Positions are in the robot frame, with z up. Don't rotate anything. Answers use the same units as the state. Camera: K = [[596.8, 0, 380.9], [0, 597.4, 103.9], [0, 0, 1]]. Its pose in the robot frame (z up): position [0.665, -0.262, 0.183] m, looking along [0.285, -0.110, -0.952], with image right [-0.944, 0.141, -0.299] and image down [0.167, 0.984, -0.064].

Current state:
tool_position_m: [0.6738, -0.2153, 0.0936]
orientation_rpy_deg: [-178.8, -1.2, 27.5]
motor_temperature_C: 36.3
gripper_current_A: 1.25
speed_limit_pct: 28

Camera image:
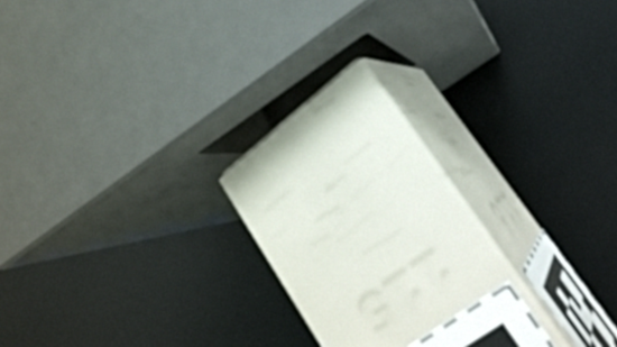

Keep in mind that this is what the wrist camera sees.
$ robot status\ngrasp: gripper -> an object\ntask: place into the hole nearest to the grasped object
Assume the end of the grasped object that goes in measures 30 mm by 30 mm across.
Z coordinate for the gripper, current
0.0936

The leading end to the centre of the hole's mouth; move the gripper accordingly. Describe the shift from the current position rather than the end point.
[0.0008, -0.0024, 0.0011]

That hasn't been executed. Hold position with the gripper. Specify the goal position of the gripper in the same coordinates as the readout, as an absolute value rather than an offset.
[0.6738, -0.2153, 0.0936]

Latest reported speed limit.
28%
